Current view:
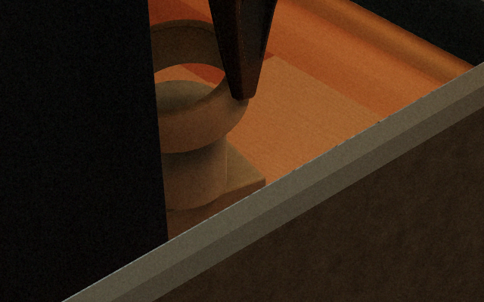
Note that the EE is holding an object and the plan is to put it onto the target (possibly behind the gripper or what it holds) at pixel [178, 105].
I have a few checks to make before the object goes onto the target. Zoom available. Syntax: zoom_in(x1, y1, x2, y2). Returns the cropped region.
zoom_in(90, 30, 290, 230)
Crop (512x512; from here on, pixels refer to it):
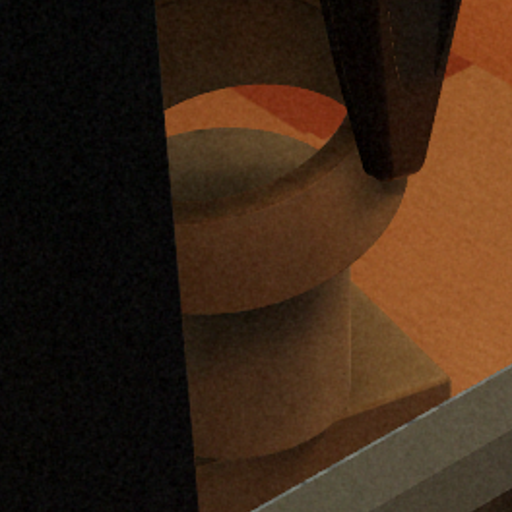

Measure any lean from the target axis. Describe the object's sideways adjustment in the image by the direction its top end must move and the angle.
Right, 11°

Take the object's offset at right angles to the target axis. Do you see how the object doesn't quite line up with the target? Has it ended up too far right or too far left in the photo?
It's ended up too far right.

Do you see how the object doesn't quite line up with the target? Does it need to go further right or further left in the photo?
It needs to go further left.

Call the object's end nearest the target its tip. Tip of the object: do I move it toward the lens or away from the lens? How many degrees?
Toward the lens, 11°

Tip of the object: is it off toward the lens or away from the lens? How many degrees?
Away from the lens, 11°

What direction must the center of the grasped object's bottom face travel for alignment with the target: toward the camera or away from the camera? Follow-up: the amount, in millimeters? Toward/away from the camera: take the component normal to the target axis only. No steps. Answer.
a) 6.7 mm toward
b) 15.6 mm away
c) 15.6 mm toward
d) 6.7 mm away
d

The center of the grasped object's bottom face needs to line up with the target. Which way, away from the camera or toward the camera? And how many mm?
Away, 6.7 mm

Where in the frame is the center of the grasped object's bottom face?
(236, 186)

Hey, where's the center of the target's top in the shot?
(226, 193)

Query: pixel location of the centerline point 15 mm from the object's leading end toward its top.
(210, 94)

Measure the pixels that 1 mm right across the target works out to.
8.6

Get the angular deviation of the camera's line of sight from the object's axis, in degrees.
46 deg

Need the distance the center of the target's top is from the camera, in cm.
51.3 cm

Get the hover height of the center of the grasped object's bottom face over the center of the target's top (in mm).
5.4 mm

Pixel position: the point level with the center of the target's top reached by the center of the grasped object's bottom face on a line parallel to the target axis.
(237, 225)

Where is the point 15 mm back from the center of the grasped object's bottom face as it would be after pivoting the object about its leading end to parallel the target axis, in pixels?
(234, 76)
